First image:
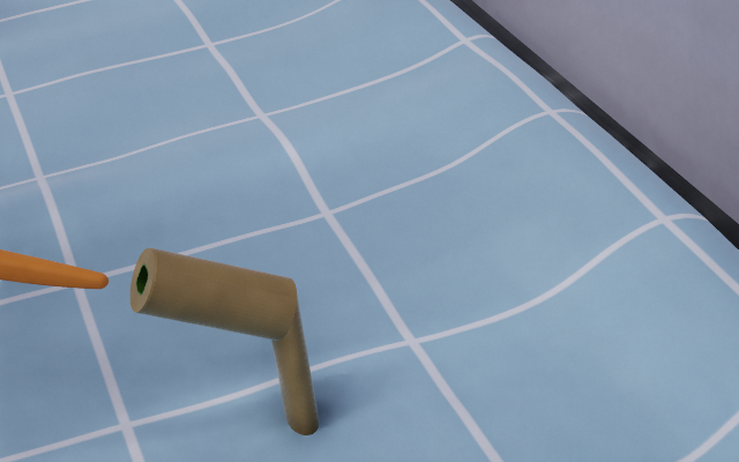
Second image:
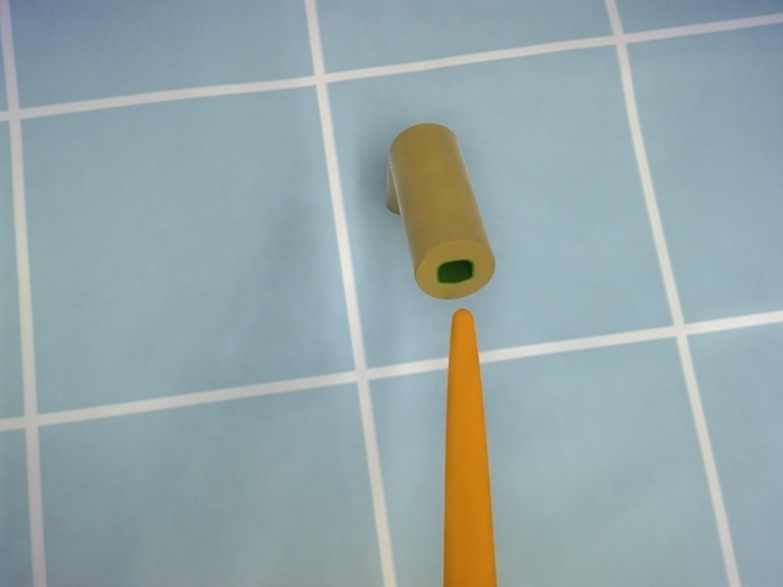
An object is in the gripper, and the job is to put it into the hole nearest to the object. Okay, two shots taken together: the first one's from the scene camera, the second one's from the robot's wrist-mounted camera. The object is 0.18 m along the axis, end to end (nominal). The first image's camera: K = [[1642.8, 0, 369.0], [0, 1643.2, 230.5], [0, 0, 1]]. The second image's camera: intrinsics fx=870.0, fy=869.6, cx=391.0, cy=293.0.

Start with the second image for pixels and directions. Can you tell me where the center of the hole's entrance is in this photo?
(455, 272)
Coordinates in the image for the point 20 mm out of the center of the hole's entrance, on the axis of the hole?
(476, 350)
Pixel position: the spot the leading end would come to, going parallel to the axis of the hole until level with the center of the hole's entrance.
(454, 281)
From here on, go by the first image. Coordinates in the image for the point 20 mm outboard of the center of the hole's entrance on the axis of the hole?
(62, 263)
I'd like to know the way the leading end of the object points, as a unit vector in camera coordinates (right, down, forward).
[0.95, 0.18, 0.25]
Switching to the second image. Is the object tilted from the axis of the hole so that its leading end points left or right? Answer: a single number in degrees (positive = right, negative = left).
+11
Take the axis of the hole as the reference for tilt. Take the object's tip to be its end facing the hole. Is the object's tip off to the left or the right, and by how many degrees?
The right, 11°
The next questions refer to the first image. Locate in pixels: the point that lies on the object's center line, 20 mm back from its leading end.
(25, 268)
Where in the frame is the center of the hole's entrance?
(142, 279)
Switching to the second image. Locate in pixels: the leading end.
(462, 309)
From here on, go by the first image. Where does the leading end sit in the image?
(108, 282)
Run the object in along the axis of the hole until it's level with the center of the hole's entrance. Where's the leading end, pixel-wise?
(138, 288)
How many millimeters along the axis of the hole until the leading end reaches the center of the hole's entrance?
7.7 mm
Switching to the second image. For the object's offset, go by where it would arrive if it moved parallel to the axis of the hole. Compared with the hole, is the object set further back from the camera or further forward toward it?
Further back
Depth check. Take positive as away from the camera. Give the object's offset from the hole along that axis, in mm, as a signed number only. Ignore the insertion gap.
+2.5
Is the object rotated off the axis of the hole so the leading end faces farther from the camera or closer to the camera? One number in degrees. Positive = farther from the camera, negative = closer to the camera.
-4
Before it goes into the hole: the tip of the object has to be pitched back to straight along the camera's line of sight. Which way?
Away from the lens
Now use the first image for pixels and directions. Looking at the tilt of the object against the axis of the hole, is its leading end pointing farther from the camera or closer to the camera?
Closer
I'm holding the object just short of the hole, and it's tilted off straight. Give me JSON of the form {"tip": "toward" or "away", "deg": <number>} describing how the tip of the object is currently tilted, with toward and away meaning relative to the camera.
{"tip": "toward", "deg": 12}
